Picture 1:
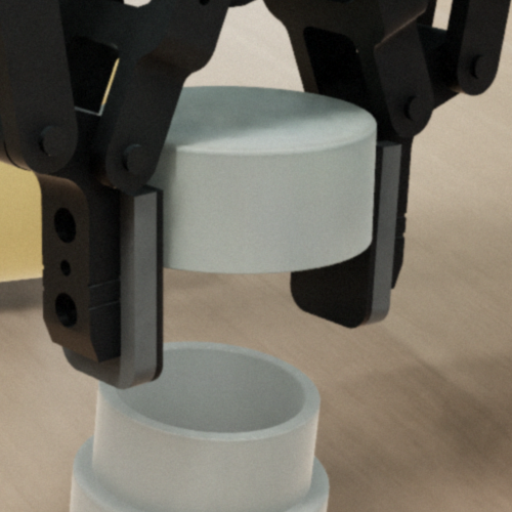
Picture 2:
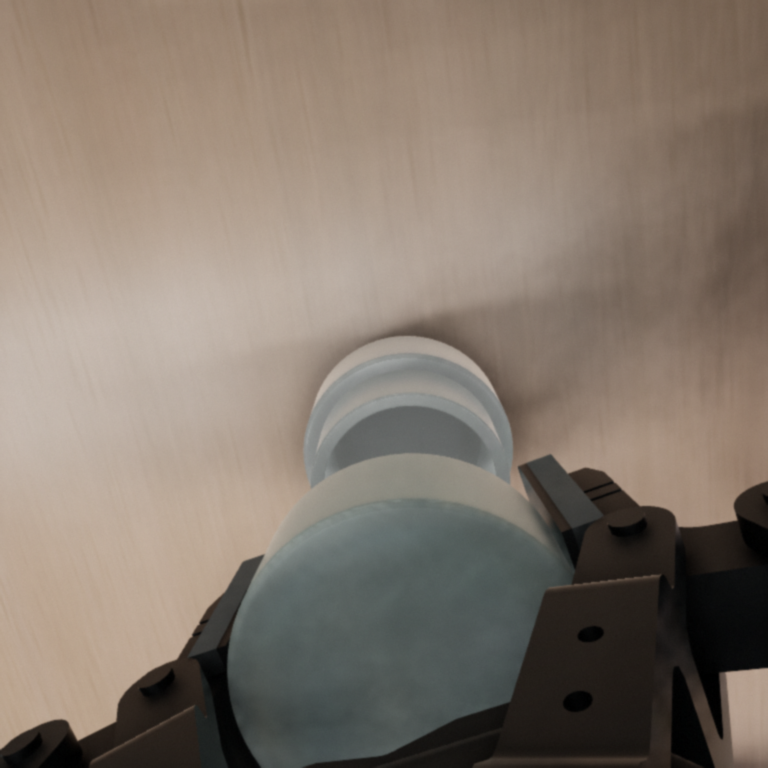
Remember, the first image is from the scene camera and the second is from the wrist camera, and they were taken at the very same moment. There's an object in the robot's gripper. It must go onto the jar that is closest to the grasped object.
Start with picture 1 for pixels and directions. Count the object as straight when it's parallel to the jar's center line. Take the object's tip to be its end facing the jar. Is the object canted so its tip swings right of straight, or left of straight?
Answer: Right
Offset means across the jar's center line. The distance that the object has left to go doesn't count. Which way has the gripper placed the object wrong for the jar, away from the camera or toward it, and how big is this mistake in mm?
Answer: Toward the camera, 5 mm.
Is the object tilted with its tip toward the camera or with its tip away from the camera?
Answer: It's tilted 6° with its tip toward the camera.
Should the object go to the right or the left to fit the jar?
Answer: It should go to the left.
